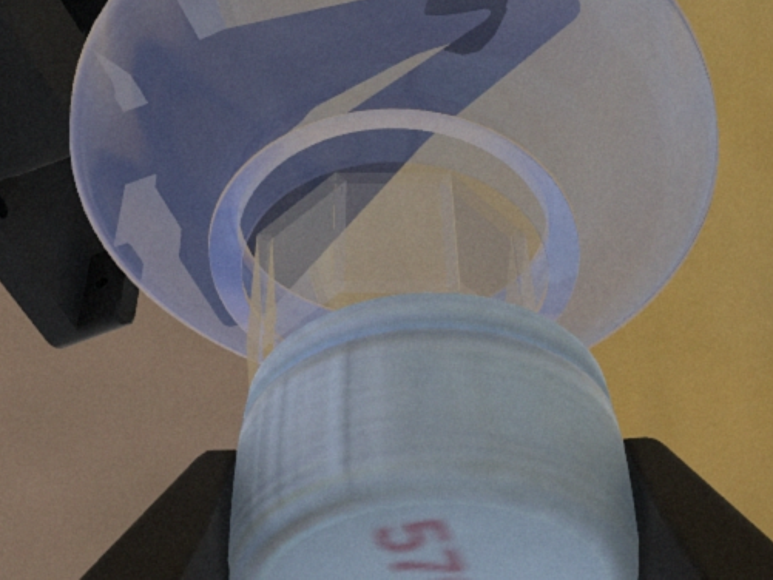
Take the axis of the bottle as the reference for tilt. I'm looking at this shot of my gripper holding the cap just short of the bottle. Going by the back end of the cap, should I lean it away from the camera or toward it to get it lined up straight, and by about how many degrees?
Toward the camera, 6°
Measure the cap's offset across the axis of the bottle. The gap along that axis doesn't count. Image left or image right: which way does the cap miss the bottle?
Image right
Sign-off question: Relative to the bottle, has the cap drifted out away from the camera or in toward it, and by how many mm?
Out away from the camera, 0.7 mm
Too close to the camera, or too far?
Too far.
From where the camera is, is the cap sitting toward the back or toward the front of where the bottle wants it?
back
